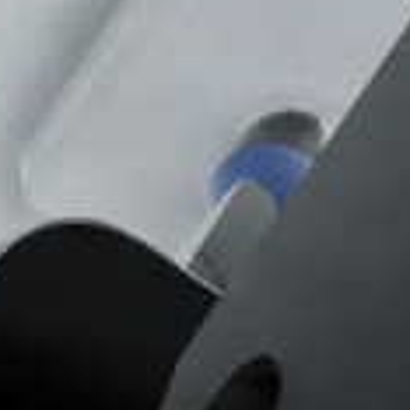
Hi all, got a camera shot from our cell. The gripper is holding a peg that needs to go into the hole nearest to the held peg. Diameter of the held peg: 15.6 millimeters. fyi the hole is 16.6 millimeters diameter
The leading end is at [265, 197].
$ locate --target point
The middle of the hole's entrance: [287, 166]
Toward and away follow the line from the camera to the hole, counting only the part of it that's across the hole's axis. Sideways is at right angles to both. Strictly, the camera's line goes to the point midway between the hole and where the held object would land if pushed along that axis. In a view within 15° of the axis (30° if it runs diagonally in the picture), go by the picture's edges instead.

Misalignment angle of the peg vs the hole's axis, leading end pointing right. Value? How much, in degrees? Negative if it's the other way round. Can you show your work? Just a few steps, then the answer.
Leading end at [265, 197]
10 mm back along its center line: [275, 228]
If it were straight, that would be at [282, 226]
The difference has a component of 7.8 px left
At about 8.03 px/mm, that's 7.8 / 8.03 = 1.0 mm
Its rear end leans asin(1.0 / 10) = 6° that way, so its leading end points right
Answer: 6
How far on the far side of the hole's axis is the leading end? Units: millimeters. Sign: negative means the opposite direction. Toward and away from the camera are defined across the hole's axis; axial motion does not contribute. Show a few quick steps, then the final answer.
Leading end at [265, 197], hole at [287, 166]
Gap along the axis ≈ 21.2 mm
Pushed straight in, it lands at [235, 145]
Its miss has a component of 45.7 px towards the camera
Scale that way ≈ 6.49 px/mm
Offset = 45.7 / 6.49 = 7.0 mm
Answer: -7.0
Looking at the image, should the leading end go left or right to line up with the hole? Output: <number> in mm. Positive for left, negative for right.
-4.8
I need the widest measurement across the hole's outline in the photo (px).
116 px
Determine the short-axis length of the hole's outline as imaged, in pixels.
108 px
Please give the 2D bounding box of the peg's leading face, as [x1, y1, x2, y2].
[207, 140, 324, 253]
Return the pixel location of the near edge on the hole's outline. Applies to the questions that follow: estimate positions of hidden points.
[259, 119]
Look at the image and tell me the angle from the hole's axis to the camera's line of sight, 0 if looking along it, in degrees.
23°
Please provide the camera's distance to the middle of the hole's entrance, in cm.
22.8 cm
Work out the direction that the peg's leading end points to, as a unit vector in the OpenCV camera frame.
[-0.05, -0.16, 0.99]
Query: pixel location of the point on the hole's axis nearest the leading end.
[323, 220]
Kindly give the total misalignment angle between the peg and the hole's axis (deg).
6°
